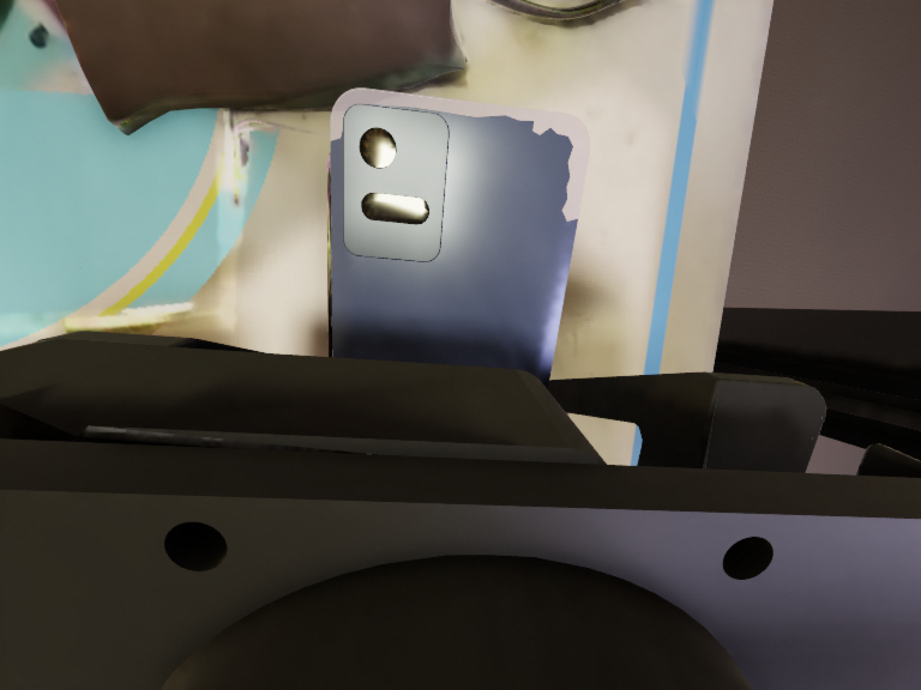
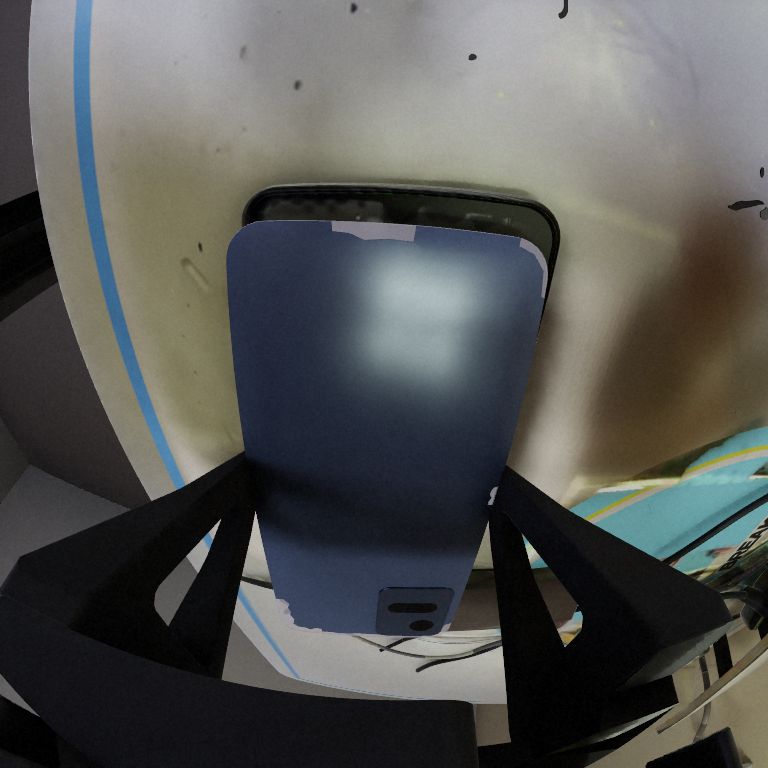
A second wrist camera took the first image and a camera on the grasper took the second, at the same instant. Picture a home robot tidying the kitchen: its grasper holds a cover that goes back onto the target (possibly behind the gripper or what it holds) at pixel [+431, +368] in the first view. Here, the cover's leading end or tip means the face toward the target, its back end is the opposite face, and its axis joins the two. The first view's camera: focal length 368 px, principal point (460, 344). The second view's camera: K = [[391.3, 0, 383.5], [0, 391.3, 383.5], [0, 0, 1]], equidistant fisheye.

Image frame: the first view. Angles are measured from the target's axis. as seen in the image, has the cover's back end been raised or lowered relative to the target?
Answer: it's been lowered.

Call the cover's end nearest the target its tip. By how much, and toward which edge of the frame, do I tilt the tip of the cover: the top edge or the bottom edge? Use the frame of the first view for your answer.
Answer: 10° toward the bottom edge

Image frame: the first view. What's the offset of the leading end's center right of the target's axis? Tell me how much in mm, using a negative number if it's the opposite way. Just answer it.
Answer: 0.8

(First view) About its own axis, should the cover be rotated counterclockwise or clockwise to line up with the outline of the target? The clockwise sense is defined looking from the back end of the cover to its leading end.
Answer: Counterclockwise

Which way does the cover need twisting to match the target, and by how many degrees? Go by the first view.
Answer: Counterclockwise, 2°

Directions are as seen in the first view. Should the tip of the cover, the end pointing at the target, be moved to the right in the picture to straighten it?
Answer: No

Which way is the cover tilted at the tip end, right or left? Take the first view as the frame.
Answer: Right

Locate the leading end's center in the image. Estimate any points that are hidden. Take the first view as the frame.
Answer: (442, 380)

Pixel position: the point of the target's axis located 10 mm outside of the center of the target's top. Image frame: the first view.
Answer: (434, 373)

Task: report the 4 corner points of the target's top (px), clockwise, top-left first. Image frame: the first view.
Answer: (325, 133), (538, 160), (514, 553), (326, 573)

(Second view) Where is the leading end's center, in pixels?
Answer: (372, 508)

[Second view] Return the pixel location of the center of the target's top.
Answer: (386, 450)

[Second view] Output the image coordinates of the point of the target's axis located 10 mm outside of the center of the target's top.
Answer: (382, 473)

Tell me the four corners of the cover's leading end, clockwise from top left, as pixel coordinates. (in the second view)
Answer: (226, 221), (551, 242), (447, 631), (283, 623)

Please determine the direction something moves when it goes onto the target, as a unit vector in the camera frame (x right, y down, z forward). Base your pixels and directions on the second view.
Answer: [0.15, -0.59, 0.79]

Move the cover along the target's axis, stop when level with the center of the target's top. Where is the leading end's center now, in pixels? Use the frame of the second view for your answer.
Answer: (384, 451)

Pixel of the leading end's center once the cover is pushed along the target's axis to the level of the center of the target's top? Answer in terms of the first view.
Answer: (433, 367)
